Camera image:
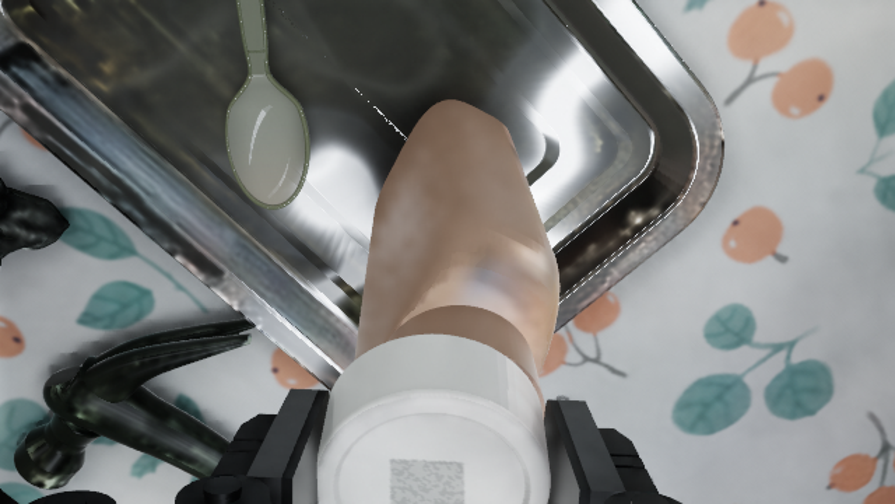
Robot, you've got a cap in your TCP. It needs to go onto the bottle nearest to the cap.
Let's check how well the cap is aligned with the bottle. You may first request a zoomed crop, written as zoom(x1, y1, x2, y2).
zoom(170, 74, 600, 504)
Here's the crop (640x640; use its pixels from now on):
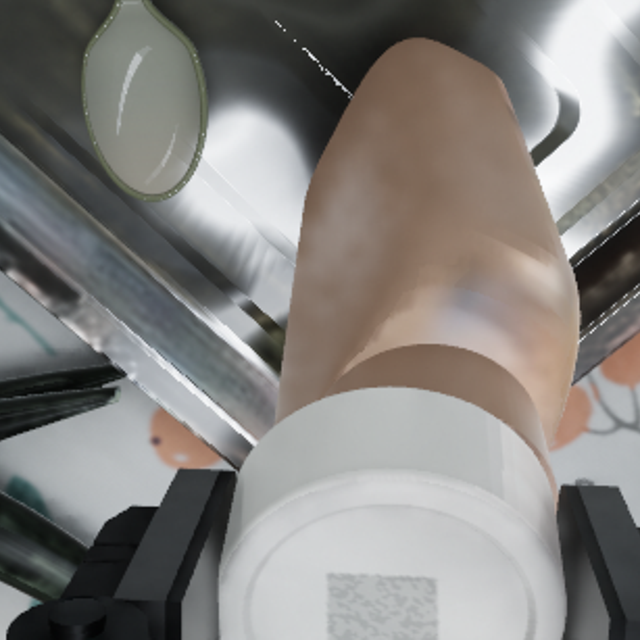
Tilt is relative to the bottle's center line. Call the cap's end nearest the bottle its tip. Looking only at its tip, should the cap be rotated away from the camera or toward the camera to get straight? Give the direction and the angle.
Away from the camera, 4°
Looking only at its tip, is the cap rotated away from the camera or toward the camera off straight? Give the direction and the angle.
Toward the camera, 4°
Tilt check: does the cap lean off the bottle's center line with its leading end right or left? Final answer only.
Right
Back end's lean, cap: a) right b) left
b
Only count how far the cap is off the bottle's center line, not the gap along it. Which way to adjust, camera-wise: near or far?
Far.
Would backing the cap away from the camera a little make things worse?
No
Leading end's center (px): (392, 522)
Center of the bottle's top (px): (431, 516)
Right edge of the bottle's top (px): (561, 509)
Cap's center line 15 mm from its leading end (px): (390, 604)
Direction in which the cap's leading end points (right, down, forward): [0.00, -0.45, 0.89]
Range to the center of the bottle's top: 18.3 cm
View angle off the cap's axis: 39 deg
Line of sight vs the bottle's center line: 35 deg
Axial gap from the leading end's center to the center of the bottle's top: 16.3 mm
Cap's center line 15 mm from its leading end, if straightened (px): (394, 598)
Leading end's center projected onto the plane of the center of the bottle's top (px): (390, 454)
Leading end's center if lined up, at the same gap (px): (437, 589)
